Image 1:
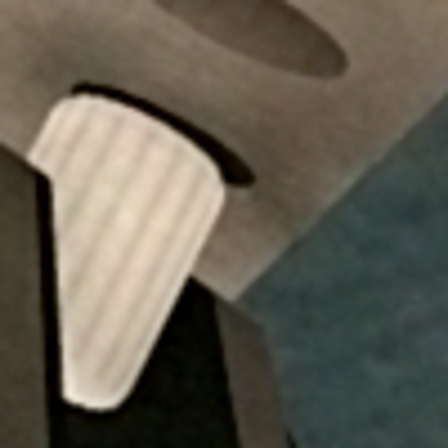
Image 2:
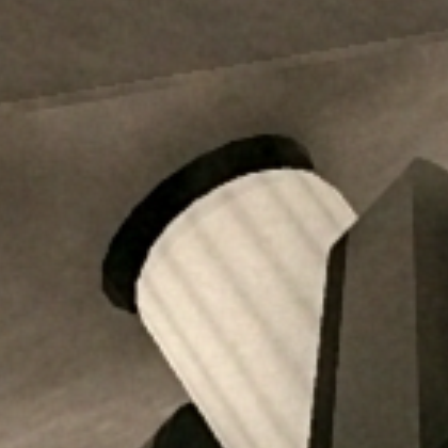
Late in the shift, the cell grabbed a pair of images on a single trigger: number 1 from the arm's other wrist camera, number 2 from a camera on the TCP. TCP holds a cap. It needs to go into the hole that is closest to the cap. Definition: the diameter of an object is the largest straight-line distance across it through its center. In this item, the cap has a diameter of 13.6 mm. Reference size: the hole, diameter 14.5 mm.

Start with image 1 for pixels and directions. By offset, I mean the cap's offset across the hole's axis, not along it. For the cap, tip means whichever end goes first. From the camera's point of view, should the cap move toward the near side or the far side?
Toward the near side.
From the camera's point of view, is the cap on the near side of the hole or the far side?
The far side.
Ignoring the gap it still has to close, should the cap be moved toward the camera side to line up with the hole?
Yes
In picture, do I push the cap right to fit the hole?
Yes
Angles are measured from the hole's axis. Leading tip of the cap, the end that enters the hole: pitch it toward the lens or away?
Toward the lens
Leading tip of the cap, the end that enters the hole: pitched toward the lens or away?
Away
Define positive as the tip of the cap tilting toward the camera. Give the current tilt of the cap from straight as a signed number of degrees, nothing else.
-2
